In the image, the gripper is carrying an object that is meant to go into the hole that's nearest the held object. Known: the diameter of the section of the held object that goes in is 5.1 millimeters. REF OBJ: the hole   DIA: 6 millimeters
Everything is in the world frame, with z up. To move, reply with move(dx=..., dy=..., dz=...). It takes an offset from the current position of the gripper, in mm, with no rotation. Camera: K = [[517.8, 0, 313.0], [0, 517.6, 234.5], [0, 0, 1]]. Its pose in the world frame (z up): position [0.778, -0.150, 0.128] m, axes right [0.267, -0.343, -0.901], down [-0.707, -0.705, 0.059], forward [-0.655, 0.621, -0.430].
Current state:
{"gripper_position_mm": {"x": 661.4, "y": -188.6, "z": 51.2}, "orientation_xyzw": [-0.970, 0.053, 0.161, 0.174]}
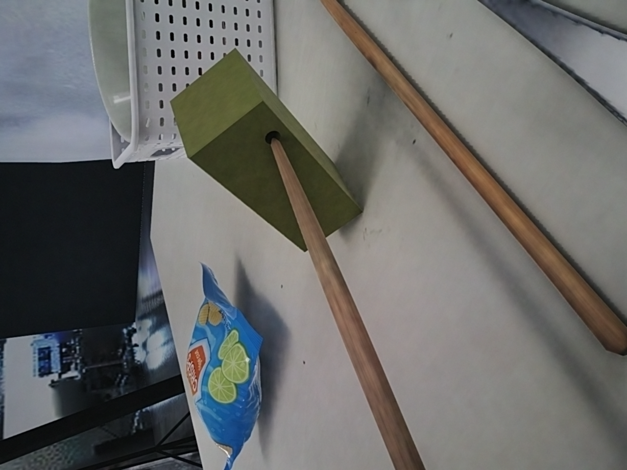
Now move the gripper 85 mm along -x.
move(dx=-85.0, dy=0.0, dz=0.0)
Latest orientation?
[-0.970, 0.053, 0.161, 0.174]
